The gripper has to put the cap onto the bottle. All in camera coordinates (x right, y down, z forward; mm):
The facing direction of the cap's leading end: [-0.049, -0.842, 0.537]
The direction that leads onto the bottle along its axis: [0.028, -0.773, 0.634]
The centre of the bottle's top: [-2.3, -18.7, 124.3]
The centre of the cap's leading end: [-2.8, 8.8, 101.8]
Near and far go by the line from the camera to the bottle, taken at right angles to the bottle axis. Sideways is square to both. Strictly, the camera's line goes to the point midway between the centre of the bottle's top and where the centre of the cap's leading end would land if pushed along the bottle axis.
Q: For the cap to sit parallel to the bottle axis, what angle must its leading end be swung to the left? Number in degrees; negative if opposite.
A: -5

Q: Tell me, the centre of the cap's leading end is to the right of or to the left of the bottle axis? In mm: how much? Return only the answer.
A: 0.5 mm right

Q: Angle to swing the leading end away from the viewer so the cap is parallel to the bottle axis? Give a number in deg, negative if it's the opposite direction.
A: 7
